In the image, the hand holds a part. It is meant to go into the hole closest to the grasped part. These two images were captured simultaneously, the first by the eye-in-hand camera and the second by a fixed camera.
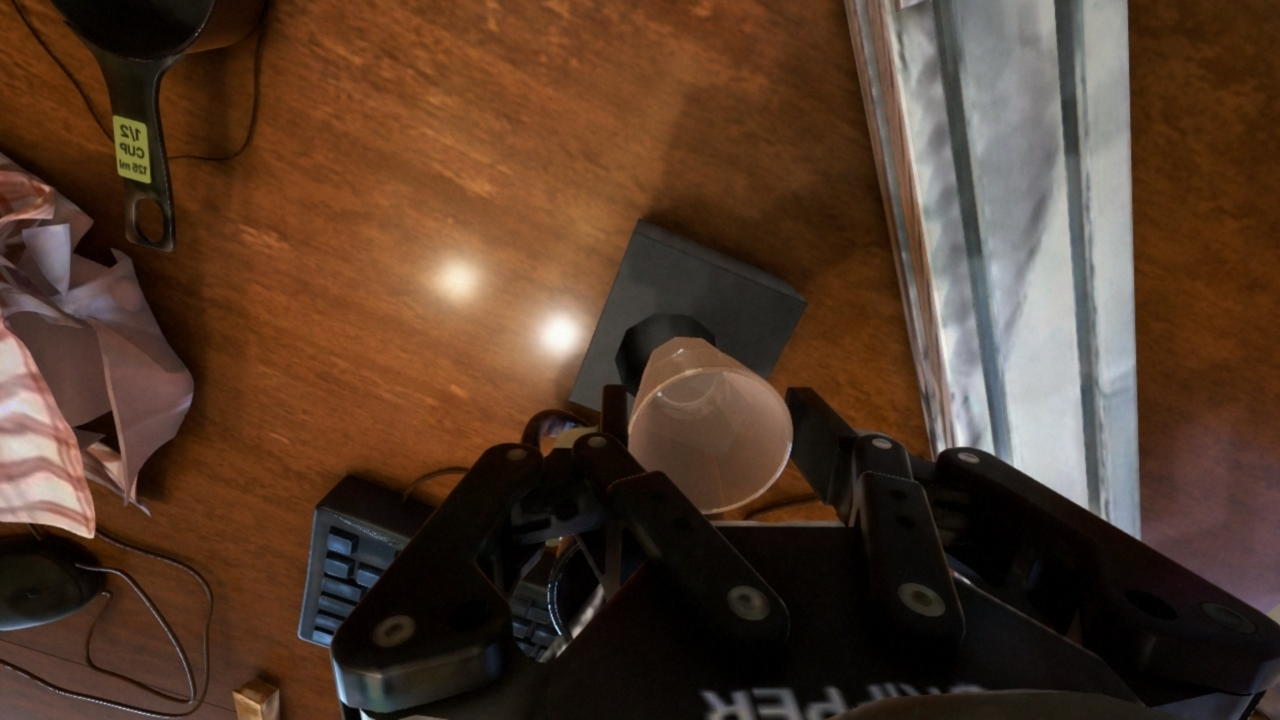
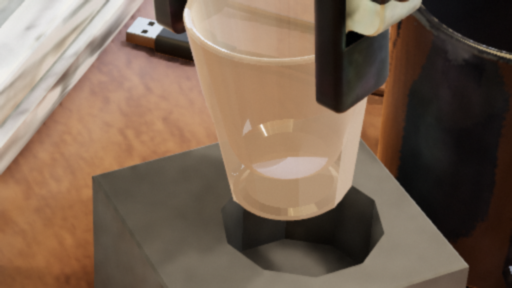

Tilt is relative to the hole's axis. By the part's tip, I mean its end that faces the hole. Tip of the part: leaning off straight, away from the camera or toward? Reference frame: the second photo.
Toward
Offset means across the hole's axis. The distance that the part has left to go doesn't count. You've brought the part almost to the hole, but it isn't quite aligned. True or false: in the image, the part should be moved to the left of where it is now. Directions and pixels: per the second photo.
False
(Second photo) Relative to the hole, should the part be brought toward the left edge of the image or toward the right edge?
It should be brought toward the right edge.
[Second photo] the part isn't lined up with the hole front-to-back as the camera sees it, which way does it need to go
forward, toward the camera
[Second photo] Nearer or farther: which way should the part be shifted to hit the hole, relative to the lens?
Nearer
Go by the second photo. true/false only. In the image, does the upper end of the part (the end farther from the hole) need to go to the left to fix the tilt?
false
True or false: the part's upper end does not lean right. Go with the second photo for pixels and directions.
true
